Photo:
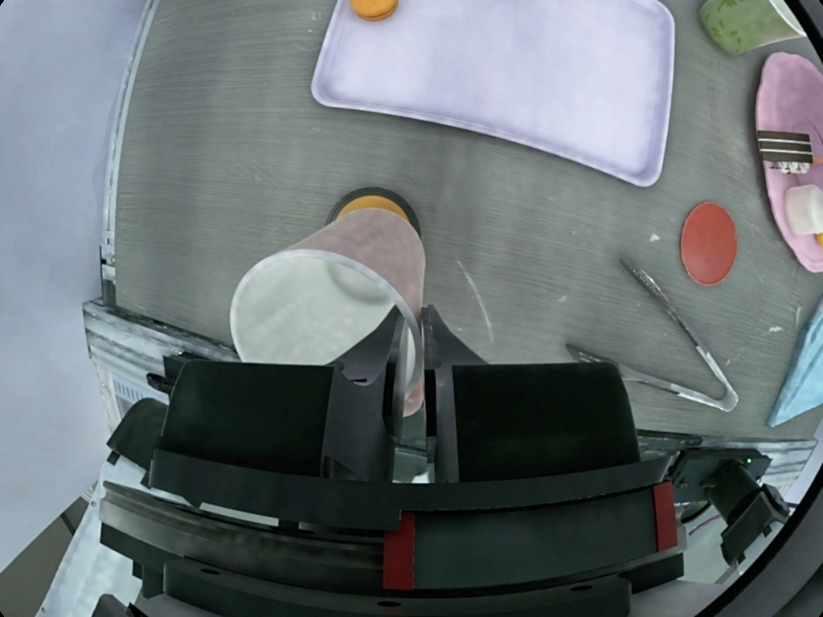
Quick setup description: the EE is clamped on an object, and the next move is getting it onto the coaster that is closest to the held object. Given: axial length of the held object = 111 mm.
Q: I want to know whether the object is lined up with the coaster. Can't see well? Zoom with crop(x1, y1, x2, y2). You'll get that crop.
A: crop(260, 140, 520, 400)
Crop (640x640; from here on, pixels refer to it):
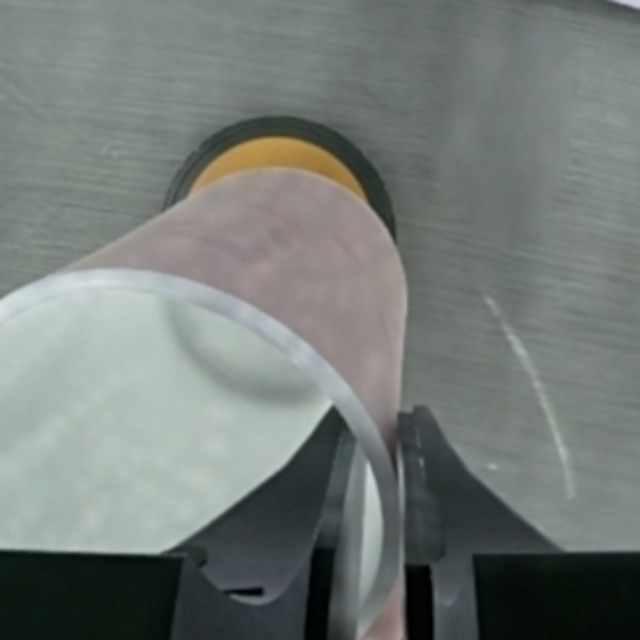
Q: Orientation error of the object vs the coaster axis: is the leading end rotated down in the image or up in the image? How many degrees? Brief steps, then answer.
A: Leading end at (282, 285)
50 mm back along its center line: (236, 361)
If it were straight, that would be at (233, 312)
The difference has a component of 49.8 px down in the image
At about 4.46 px/mm, that's 49.8 / 4.46 = 11.2 mm
Its rear end leans asin(11.2 / 50) = 13° that way, so its leading end points up in the image
Answer: 13° up
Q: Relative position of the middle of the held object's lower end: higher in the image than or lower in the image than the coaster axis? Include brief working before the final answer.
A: Leading end at (282, 285), coaster at (274, 237)
Gap along the axis ≈ 58.4 mm
Pushed straight on, it lands at (319, 265)
Its miss has a component of 28.3 px down in the image
Scale that way ≈ 2.91 px/mm
Offset = 28.3 / 2.91 = 9.7 mm
Answer: lower
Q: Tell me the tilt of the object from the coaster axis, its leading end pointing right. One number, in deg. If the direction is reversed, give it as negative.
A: 0
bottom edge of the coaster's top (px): (276, 357)
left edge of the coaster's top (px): (158, 239)
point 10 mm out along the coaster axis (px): (267, 239)
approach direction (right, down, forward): [0.11, -0.26, 0.96]
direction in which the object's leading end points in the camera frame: [0.11, -0.47, 0.87]
